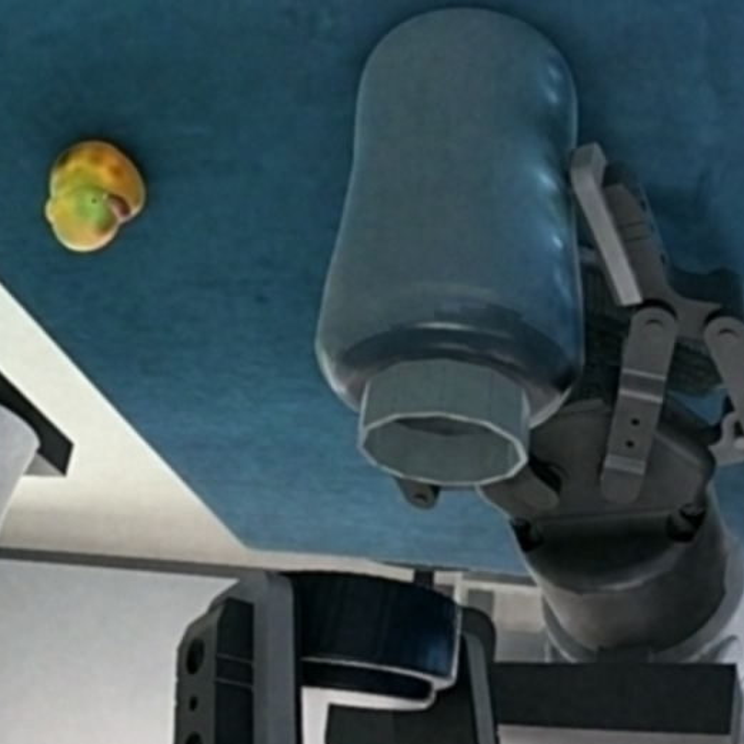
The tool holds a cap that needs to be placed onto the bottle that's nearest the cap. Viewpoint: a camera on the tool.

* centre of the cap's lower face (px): [356, 597]
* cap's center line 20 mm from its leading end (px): [343, 697]
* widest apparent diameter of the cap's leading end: 211 px
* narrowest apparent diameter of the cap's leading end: 49 px
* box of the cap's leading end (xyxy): [252, 566, 461, 622]
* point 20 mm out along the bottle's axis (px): [431, 543]
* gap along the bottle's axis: 32.2 mm
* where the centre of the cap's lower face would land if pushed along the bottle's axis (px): [375, 448]
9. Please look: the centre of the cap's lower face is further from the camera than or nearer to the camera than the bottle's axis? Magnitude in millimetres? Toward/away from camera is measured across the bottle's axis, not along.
further, 1.8 mm
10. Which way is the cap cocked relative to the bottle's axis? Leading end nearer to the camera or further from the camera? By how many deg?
further, 1°
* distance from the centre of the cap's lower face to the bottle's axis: 13.7 mm
